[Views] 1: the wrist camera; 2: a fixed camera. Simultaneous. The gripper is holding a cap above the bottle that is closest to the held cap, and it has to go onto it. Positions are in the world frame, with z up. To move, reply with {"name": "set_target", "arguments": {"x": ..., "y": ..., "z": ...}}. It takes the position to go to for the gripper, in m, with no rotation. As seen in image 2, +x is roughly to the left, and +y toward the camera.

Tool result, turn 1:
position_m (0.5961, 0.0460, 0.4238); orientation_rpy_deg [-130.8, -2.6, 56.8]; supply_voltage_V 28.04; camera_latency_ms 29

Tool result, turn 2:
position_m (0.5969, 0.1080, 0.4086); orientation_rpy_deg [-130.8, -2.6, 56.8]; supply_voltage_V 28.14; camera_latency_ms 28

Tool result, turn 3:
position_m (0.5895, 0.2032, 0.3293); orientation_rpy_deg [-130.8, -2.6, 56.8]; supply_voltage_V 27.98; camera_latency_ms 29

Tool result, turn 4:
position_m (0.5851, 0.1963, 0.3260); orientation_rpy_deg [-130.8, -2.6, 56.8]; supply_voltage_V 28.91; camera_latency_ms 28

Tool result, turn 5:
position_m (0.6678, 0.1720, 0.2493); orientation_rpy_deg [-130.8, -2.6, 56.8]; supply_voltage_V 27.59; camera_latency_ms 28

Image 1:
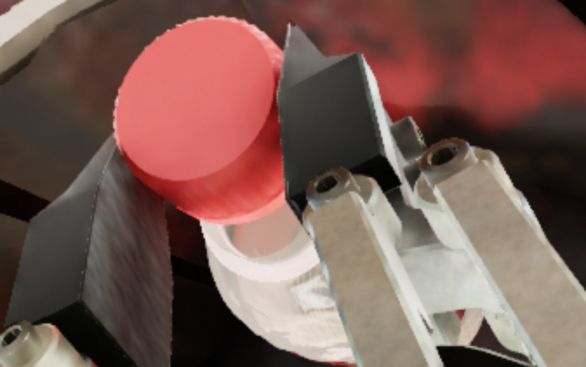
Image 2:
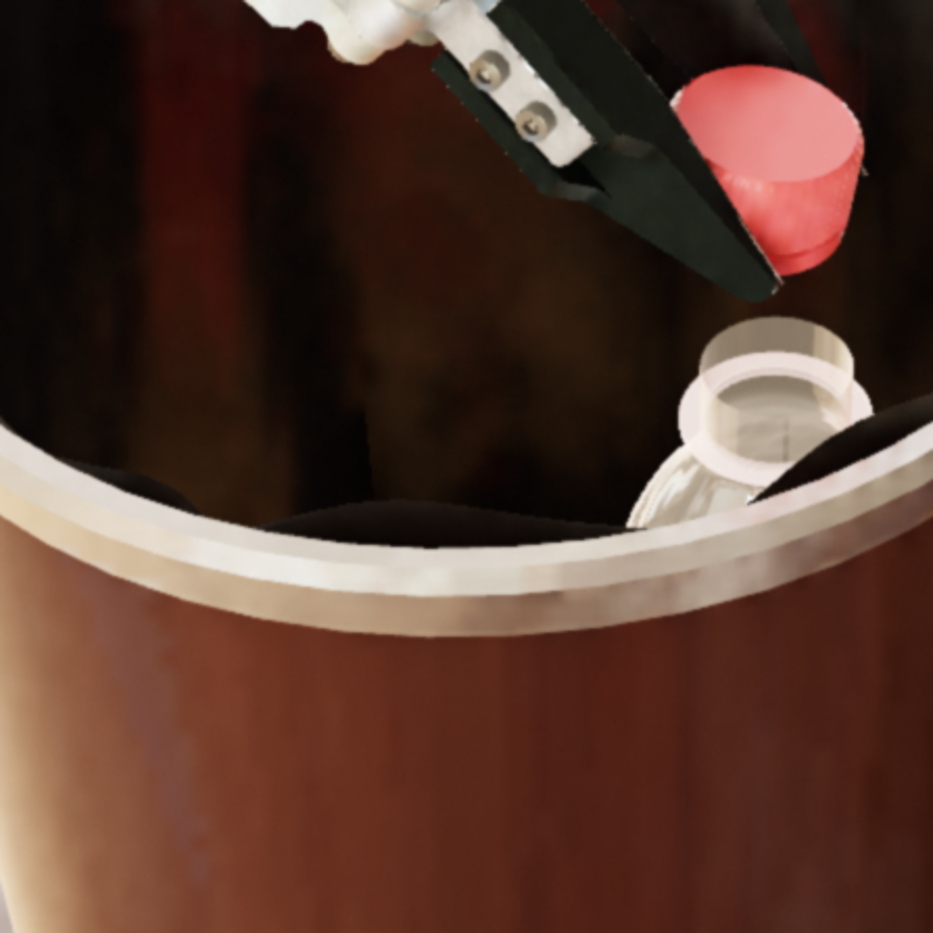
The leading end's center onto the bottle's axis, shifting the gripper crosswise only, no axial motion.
{"name": "set_target", "arguments": {"x": 0.6614, "y": 0.1649, "z": 0.2493}}
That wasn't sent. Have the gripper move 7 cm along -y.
{"name": "set_target", "arguments": {"x": 0.6678, "y": 0.1020, "z": 0.2493}}
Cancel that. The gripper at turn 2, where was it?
(0.5969, 0.1080, 0.4086)
